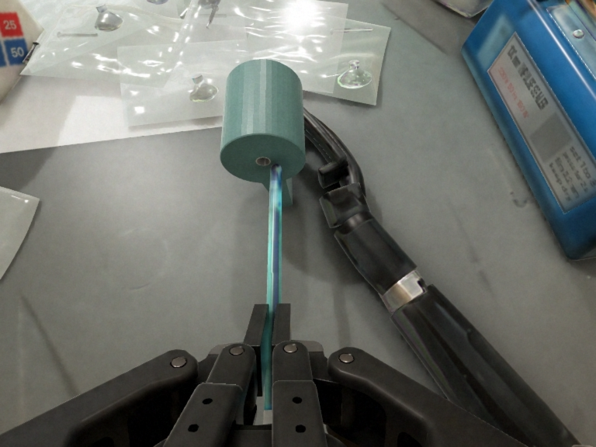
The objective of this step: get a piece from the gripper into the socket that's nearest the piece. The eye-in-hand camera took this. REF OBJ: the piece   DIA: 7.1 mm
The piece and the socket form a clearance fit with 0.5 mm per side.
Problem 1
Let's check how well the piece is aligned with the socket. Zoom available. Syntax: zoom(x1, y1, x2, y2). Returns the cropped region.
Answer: zoom(210, 140, 310, 240)
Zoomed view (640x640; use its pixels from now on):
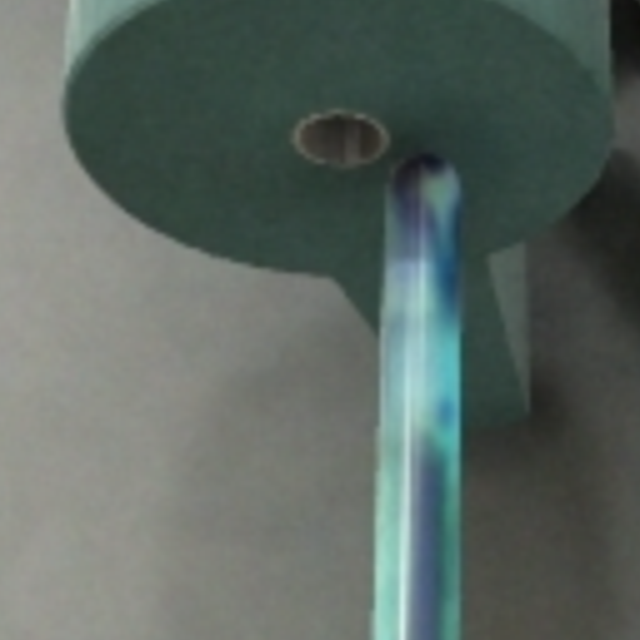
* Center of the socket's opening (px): [341, 139]
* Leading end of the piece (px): [423, 172]
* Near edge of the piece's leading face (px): [424, 148]
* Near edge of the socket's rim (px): [340, 114]
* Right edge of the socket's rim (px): [384, 140]
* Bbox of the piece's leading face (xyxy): [387, 148, 459, 195]
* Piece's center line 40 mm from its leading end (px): [418, 528]
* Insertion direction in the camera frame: [-0.03, -0.91, 0.41]
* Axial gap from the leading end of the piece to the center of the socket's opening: 3.1 mm
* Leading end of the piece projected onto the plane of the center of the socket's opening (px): [423, 145]
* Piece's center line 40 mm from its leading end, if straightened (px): [424, 551]

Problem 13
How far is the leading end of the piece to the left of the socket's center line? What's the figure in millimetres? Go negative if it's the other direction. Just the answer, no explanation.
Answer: -7.9

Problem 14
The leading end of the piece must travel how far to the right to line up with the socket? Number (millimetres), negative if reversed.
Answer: -7.9

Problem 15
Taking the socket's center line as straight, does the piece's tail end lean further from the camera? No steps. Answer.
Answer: No

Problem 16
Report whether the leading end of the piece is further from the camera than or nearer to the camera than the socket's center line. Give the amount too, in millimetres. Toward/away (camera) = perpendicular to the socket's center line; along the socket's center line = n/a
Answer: Further, 0.8 mm

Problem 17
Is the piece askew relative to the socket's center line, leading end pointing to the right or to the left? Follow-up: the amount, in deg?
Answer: Right, 1 degree

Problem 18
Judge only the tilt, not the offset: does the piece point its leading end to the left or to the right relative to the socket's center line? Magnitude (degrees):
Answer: Right, 1 degree
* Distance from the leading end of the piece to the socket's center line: 7.9 mm
